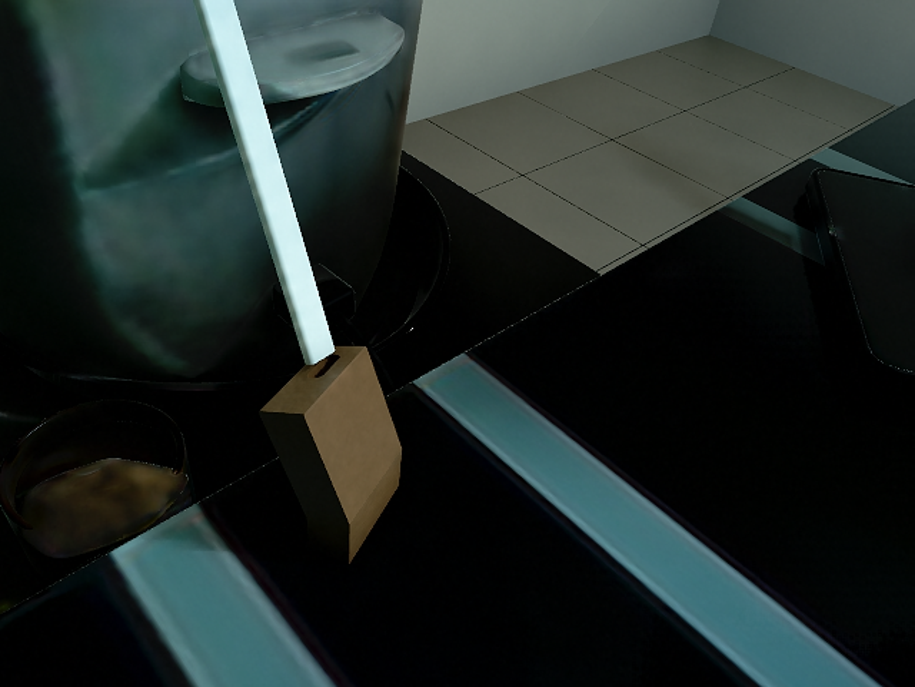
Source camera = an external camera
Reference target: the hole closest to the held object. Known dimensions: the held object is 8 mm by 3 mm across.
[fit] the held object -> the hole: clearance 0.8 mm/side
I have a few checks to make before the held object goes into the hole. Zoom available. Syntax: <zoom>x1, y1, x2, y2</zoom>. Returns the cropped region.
<zoom>200, 210, 380, 390</zoom>
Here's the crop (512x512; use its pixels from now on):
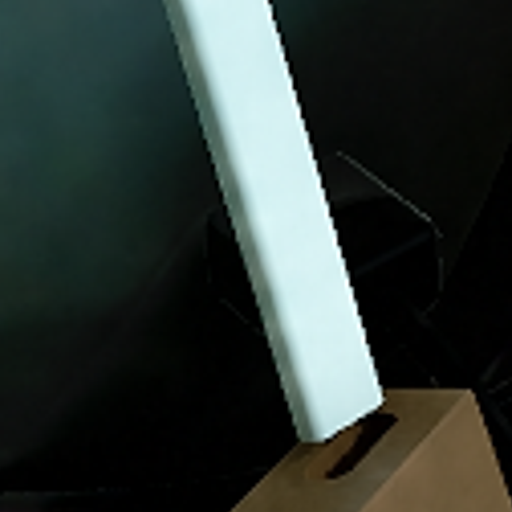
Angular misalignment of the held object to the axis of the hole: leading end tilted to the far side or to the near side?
Near side
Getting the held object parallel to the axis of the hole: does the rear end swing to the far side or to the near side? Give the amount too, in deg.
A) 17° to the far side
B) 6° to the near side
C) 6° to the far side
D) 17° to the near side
B
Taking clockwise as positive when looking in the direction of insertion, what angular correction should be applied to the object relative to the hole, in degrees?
-11°
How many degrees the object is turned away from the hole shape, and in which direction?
11° clockwise
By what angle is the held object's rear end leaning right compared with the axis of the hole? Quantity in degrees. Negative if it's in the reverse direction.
4
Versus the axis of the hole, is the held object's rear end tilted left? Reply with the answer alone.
No
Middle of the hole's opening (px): (350, 445)
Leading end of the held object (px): (341, 419)
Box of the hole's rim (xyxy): [303, 413, 396, 479]
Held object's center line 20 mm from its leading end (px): (270, 180)
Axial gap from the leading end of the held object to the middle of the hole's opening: 0.0027 m
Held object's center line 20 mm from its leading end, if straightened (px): (254, 193)
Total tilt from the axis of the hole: 7°
